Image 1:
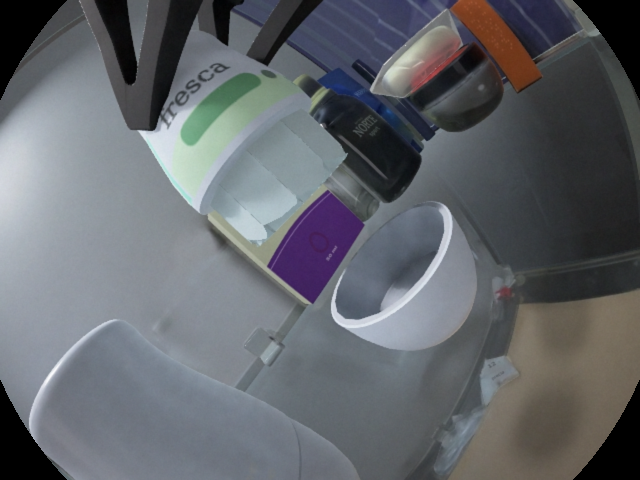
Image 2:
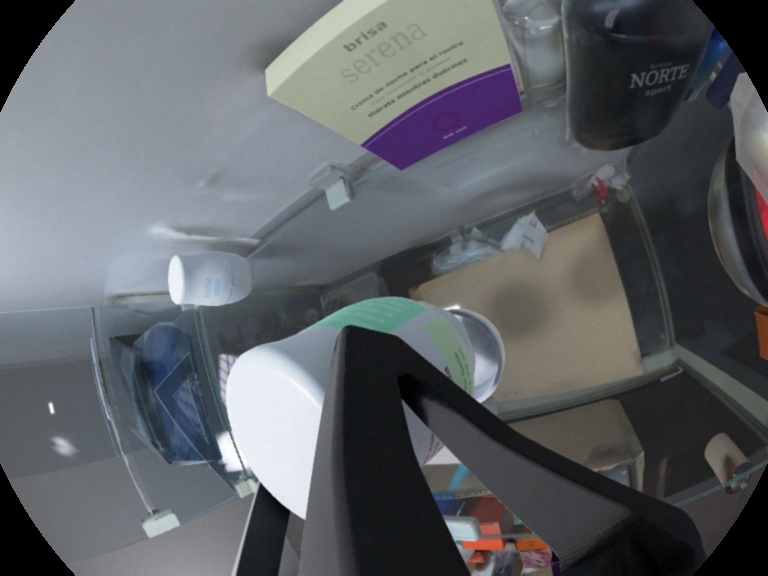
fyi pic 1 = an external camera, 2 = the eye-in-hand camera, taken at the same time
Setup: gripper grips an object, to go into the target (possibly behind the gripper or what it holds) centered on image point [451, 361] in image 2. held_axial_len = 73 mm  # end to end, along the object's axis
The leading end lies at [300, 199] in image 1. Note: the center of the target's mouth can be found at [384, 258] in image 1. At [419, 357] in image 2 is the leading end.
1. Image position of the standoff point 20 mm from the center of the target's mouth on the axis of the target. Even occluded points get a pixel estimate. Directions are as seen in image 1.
[342, 218]

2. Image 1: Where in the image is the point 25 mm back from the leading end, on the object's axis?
[249, 150]

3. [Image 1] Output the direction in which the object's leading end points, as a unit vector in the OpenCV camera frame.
[0.71, 0.67, 0.23]

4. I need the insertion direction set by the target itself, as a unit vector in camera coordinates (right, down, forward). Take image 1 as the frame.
[0.74, 0.65, 0.19]

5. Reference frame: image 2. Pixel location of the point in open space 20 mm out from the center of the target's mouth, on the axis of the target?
[437, 373]

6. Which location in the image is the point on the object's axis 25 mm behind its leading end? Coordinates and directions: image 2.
[390, 379]

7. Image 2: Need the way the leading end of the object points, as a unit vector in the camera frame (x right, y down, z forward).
[0.49, -0.09, 0.86]

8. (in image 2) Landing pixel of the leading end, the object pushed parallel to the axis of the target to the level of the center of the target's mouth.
[447, 340]

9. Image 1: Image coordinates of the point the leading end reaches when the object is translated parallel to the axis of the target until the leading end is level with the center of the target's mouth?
[367, 259]

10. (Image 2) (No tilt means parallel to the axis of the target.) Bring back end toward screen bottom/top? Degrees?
Toward screen top, 2.9°

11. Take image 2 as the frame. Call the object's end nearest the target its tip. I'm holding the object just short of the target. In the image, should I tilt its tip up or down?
Down

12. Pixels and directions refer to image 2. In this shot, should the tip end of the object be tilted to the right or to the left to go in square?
It should be tilted to the right.

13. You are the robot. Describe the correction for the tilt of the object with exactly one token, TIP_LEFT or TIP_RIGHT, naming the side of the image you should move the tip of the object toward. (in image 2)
TIP_RIGHT

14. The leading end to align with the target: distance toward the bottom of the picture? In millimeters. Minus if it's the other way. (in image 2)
10.6

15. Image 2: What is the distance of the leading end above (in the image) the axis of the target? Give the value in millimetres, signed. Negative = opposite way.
10.6
